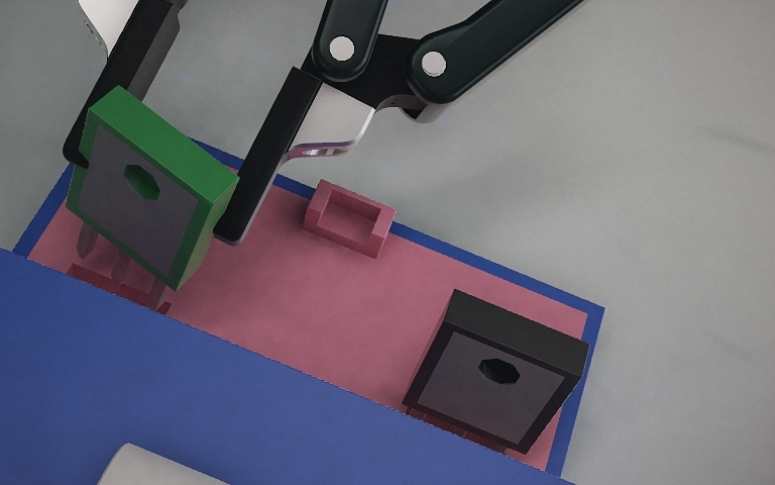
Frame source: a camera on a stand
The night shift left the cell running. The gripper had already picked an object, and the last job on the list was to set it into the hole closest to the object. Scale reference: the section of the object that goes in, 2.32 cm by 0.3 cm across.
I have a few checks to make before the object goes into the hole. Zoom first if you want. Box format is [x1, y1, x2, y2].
[0, 130, 240, 370]
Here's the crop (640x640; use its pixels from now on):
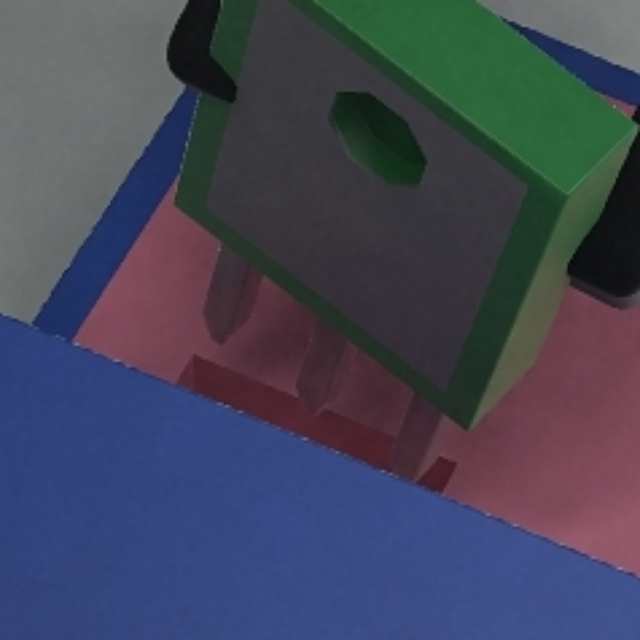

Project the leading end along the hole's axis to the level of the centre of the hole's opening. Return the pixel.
(311,425)

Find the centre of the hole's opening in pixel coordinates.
(314,427)

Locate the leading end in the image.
(311,409)

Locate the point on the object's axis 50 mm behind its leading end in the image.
(429,65)

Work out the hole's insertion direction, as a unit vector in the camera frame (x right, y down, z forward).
[-0.21, 0.52, 0.83]

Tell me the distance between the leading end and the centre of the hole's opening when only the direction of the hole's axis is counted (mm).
3 mm

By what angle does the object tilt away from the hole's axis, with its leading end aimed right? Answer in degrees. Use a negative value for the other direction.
-9.1

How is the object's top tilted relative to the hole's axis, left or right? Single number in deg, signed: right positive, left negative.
9.1

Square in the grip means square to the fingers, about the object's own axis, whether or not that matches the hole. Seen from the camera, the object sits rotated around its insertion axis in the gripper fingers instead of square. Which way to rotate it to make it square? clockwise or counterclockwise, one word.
counterclockwise

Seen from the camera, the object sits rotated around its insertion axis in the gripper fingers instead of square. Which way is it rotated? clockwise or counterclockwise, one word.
clockwise

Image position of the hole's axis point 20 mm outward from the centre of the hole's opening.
(316,306)

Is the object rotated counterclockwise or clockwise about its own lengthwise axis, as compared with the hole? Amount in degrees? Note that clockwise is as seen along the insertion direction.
clockwise, 13.2°

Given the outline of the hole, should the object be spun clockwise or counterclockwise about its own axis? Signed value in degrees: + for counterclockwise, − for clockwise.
13.2

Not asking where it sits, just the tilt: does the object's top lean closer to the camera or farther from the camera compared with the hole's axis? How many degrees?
farther, 0.9°

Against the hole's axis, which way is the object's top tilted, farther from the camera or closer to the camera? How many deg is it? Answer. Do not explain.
farther, 0.9°

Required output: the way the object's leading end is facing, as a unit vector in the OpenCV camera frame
[-0.36, 0.52, 0.77]
